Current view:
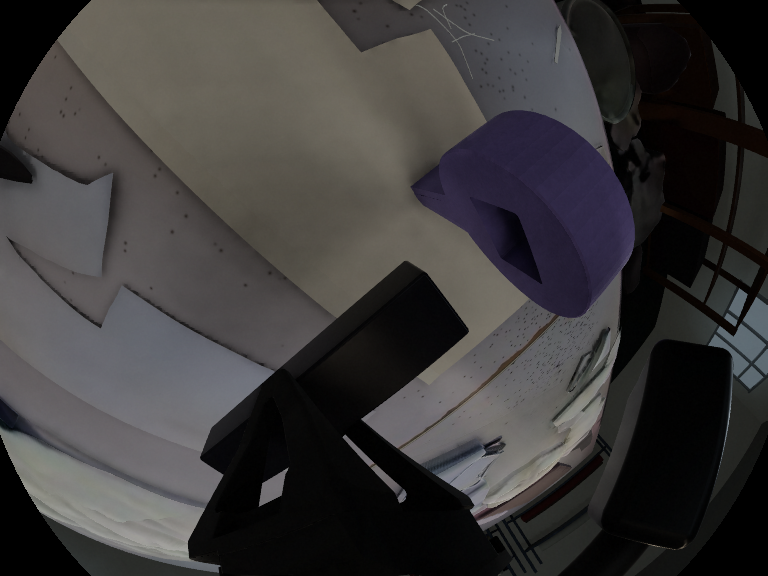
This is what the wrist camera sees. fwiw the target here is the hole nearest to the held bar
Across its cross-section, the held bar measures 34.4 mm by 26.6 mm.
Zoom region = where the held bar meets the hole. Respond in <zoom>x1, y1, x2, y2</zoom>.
<zoom>220, 110, 590, 480</zoom>
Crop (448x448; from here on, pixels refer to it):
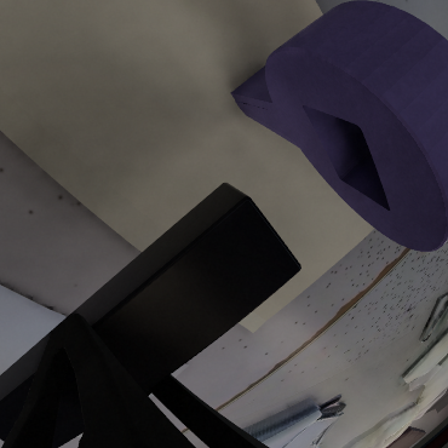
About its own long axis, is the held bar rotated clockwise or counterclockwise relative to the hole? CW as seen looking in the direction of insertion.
Counterclockwise
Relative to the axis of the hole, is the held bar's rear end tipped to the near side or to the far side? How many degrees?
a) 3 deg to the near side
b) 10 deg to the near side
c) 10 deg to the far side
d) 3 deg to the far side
a
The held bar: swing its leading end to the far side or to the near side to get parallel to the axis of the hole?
Near side
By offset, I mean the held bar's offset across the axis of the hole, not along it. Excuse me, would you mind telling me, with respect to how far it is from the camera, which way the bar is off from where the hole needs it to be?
Too far from the camera
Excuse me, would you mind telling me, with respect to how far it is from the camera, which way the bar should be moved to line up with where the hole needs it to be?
Nearer the camera
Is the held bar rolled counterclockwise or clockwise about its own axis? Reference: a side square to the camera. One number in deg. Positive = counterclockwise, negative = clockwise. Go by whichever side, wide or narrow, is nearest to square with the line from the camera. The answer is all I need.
-28
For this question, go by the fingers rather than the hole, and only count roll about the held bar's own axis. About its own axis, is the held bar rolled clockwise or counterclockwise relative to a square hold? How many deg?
15 deg counterclockwise
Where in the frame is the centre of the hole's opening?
(348, 157)
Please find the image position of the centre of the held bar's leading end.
(263, 222)
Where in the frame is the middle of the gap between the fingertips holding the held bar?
(103, 345)
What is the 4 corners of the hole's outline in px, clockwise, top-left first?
(301, 104), (360, 126), (391, 212), (339, 179)
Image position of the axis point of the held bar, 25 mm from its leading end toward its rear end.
(210, 268)
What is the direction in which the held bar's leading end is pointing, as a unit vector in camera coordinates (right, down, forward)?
[0.76, -0.65, -0.02]
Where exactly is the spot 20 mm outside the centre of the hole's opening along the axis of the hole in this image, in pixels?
(303, 197)
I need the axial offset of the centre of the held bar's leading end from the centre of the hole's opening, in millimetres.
34
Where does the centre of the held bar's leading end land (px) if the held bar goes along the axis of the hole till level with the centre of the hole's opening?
(332, 162)
